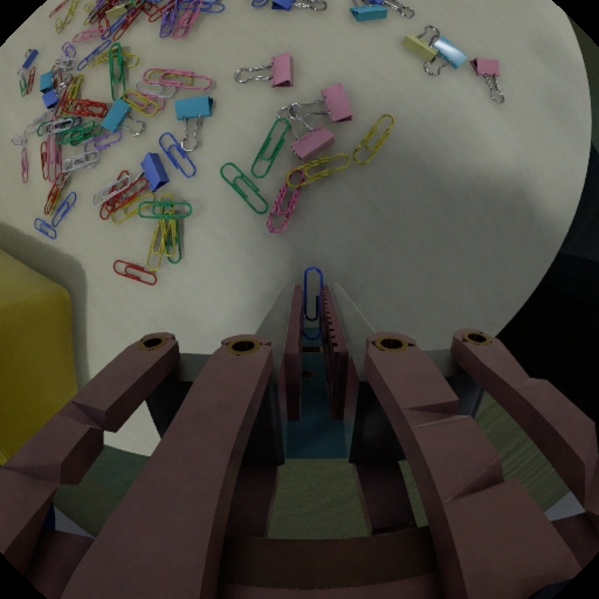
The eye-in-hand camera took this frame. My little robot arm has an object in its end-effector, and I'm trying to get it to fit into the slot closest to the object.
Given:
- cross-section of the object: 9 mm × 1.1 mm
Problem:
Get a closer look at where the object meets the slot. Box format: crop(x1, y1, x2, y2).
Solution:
crop(240, 260, 360, 380)
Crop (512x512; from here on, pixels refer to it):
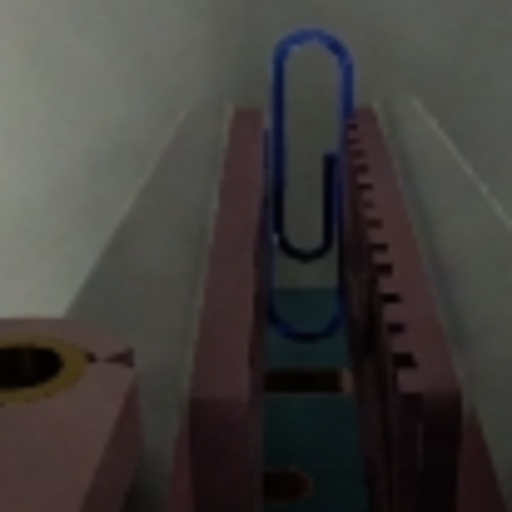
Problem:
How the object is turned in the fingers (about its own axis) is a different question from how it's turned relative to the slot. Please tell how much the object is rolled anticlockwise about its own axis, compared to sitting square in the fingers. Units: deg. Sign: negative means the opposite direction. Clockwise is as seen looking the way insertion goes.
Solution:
-8.2
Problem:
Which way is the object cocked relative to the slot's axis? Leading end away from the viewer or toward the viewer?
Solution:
away
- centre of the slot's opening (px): (282, 380)
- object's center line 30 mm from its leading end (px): (303, 66)
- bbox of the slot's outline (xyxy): [216, 368, 347, 392]
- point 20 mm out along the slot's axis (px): (281, 198)
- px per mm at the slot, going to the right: 9.6
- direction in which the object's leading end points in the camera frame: [0.02, 0.90, 0.44]
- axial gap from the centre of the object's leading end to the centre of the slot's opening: 5 mm
